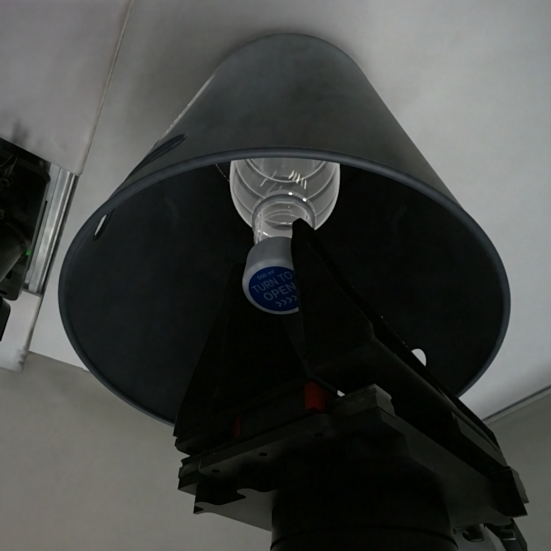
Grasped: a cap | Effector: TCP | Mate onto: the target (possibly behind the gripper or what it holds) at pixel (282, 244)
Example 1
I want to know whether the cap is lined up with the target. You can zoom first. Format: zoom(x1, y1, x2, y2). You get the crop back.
zoom(230, 200, 350, 320)
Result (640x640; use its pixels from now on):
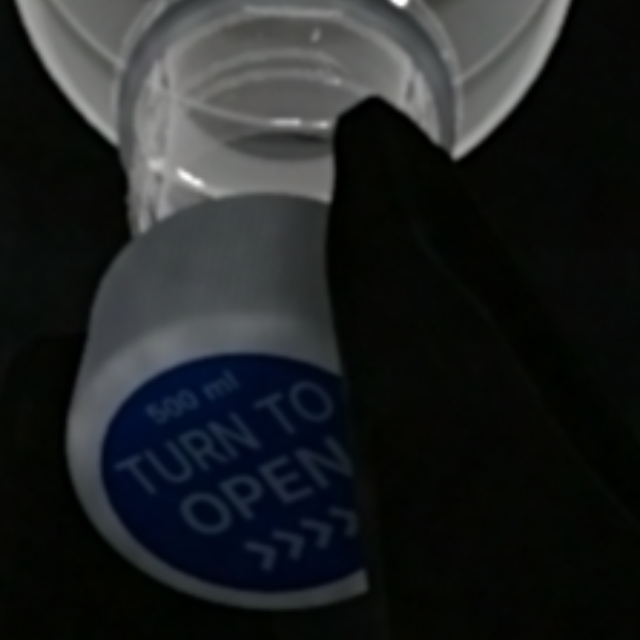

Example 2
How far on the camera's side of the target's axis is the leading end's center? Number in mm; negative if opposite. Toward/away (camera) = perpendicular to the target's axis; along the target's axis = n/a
-2.0

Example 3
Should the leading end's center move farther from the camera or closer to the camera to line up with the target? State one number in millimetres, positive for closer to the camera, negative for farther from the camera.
2.0

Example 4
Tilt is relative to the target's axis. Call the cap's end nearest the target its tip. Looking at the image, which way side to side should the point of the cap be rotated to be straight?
Left

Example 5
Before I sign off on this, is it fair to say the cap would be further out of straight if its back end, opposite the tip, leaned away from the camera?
No

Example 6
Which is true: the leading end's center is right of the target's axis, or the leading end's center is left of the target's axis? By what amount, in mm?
0.1 mm left
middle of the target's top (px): (282, 238)
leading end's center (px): (276, 348)
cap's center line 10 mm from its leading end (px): (264, 424)
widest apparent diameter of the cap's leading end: 375 px
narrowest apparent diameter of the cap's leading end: 296 px
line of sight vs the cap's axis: 37.8°
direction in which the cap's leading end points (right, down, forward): [0.11, -0.62, 0.77]
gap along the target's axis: 12.4 mm
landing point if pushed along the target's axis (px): (280, 256)
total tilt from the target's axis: 5.1°
